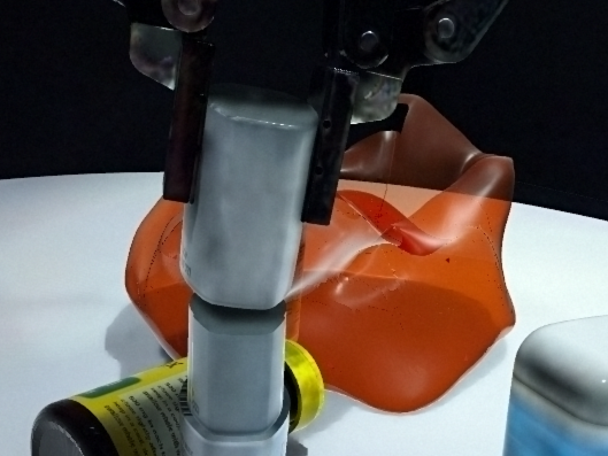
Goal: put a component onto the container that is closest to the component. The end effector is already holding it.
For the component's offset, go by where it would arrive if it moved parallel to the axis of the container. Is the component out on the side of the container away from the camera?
Yes

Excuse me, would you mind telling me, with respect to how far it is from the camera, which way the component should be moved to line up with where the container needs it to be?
Nearer the camera

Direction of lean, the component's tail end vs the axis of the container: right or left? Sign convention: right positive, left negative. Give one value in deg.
5

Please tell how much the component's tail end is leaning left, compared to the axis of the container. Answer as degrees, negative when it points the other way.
-5

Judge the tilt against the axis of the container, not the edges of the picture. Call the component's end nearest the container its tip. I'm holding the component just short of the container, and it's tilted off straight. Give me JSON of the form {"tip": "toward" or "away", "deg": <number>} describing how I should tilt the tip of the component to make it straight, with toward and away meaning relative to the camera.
{"tip": "toward", "deg": 4}

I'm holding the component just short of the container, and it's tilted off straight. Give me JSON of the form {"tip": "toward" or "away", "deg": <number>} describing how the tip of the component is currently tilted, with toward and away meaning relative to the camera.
{"tip": "away", "deg": 4}

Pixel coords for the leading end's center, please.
(236, 270)

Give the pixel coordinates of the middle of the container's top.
(238, 303)

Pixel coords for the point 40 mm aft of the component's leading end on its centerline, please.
(257, 124)

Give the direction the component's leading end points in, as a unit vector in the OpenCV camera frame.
[-0.18, 0.88, 0.44]

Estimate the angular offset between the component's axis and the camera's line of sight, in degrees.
67°

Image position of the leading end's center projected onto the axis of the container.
(239, 284)

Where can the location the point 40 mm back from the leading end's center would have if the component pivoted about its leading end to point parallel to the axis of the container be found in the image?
(242, 120)

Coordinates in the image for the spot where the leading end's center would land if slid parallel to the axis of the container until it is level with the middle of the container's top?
(235, 289)
